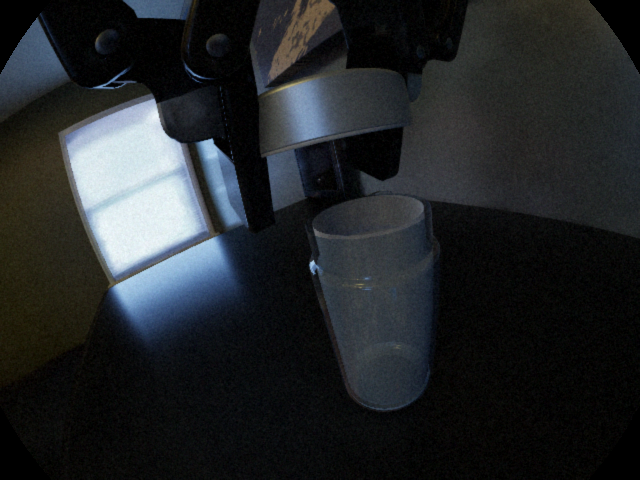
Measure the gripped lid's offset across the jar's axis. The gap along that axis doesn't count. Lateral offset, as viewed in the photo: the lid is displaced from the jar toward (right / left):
Left
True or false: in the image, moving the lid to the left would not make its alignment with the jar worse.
False
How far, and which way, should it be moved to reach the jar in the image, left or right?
6 mm right
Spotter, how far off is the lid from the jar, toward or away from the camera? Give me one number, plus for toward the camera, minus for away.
+5 mm
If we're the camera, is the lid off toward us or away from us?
toward us
